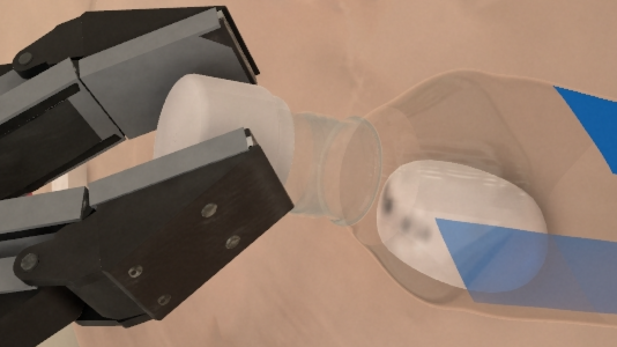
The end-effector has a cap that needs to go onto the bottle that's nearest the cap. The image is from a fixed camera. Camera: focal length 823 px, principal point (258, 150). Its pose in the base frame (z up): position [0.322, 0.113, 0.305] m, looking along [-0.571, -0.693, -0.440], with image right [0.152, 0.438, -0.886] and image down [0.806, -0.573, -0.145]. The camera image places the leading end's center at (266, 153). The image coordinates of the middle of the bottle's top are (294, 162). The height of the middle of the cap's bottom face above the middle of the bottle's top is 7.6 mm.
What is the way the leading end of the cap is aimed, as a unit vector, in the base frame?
[0.00, -0.01, -1.00]

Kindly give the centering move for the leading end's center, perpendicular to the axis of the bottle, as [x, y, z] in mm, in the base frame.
[1.8, 0.5, 0.0]

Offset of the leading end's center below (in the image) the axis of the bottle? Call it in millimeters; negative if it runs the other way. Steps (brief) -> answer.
Leading end at (266, 153), bottle at (294, 162)
Gap along the axis ≈ 7.6 mm
Pushed straight on, it lands at (292, 157)
Its miss has a component of 4.3 px toward the top of the picture
Scale that way ≈ 3.94 px/mm
Offset = 4.3 / 3.94 = 1.1 mm
So: -1.1

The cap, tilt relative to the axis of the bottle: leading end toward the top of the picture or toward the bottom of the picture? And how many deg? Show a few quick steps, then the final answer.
Leading end at (266, 153)
20 mm back along its center line: (192, 141)
If it were straight, that would be at (192, 141)
The difference has a component of 0.4 px toward the top of the picture
At about 4.17 px/mm, that's 0.4 / 4.17 = 0.1 mm
Its tail end leans asin(0.1 / 20) = 0° that way
So: 0 degrees

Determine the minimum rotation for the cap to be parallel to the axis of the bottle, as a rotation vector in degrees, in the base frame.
[0, 0, 0]
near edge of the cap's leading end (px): (293, 157)
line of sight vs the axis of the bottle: 61 degrees
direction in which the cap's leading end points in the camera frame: [0.88, 0.15, 0.44]
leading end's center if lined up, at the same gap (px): (268, 158)
